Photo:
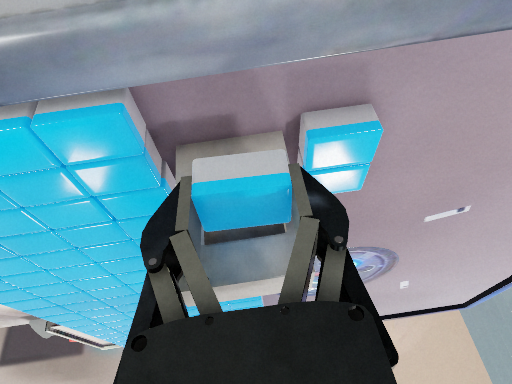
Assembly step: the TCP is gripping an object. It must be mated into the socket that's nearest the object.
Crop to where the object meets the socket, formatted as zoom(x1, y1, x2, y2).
zoom(170, 110, 340, 280)
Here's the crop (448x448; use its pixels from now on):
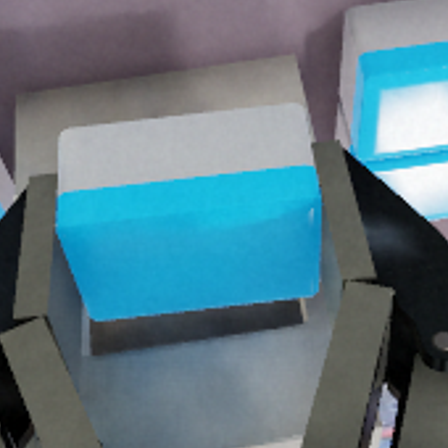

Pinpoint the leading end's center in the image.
[200, 262]

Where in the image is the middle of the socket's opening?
[188, 286]

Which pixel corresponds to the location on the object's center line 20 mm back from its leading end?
[192, 210]

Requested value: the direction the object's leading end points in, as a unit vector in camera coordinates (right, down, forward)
[0.07, 0.60, 0.80]

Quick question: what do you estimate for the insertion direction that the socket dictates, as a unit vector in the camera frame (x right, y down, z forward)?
[0.07, 0.54, 0.84]

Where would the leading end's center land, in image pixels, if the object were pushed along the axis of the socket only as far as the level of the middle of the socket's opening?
[204, 279]

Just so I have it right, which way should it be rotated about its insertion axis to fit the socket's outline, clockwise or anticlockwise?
Anticlockwise

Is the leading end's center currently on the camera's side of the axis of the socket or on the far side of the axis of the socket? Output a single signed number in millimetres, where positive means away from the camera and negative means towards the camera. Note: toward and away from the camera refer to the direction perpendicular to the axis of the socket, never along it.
+1

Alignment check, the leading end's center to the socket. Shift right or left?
Left

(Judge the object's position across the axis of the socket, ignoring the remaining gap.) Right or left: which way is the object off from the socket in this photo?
It's off to the right.

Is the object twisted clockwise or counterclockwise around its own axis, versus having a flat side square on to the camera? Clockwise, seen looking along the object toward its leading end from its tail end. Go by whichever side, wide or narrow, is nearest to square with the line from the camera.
Clockwise
